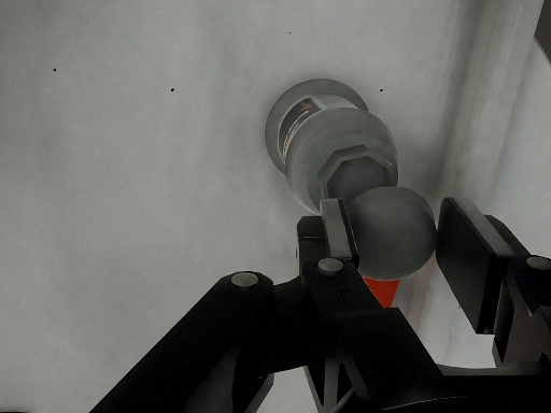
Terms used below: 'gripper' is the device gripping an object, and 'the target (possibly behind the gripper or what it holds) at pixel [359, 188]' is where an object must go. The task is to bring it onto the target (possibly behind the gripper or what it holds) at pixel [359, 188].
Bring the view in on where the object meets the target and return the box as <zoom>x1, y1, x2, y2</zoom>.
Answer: <zoom>250, 100, 460, 310</zoom>
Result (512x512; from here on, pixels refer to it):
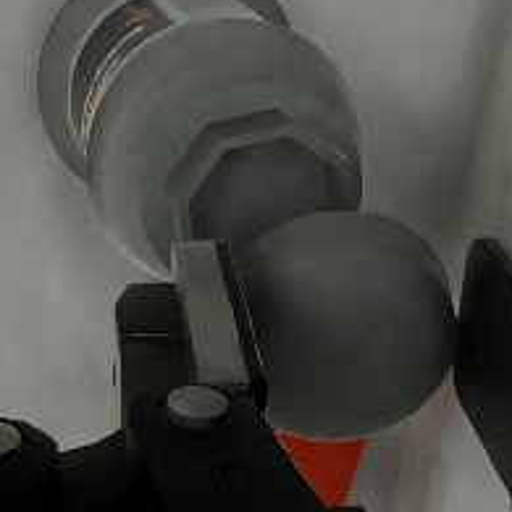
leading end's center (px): [330, 313]
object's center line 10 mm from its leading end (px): [345, 361]
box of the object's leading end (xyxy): [210, 210, 449, 408]
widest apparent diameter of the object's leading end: 242 px
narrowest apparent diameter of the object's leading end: 192 px
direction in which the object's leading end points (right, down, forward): [-0.02, -0.54, 0.84]
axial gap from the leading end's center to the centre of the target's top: 0.73 cm

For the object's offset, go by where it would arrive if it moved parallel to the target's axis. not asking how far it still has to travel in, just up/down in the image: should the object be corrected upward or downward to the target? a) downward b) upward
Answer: b

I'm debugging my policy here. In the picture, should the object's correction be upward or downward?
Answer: Upward

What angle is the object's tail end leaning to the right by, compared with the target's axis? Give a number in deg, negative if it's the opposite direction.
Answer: -5.7

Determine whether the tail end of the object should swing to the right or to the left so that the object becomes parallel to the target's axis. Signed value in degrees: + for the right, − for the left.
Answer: 5.7

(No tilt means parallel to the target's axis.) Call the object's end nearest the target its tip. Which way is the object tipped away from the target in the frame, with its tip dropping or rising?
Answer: rising
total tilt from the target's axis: 11.9°
